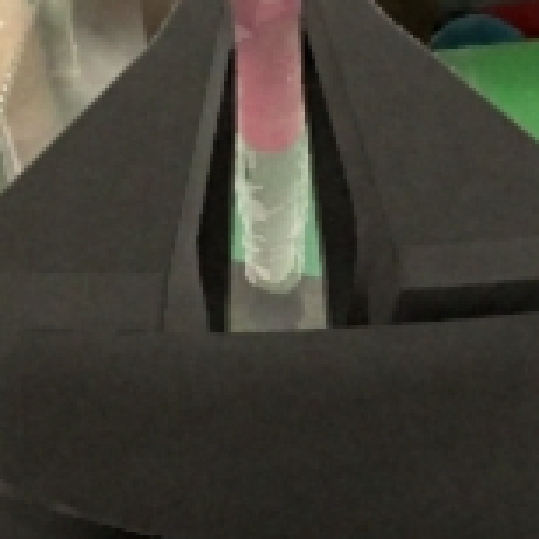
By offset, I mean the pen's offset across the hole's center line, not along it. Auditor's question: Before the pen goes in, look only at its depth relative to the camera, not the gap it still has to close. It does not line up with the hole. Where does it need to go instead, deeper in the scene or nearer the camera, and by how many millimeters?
Deeper in the scene, 3.0 mm

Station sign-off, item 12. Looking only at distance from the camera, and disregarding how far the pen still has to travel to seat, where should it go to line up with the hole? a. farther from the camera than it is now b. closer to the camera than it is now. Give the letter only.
a

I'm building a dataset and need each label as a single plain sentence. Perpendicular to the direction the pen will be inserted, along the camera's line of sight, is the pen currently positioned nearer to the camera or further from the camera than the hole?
It is positioned nearer to the camera.

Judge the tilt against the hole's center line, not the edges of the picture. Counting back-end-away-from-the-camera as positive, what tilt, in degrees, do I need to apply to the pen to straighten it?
17 degrees

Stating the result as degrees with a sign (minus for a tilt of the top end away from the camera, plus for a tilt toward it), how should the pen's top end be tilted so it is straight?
-17°

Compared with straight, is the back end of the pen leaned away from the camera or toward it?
Toward the camera
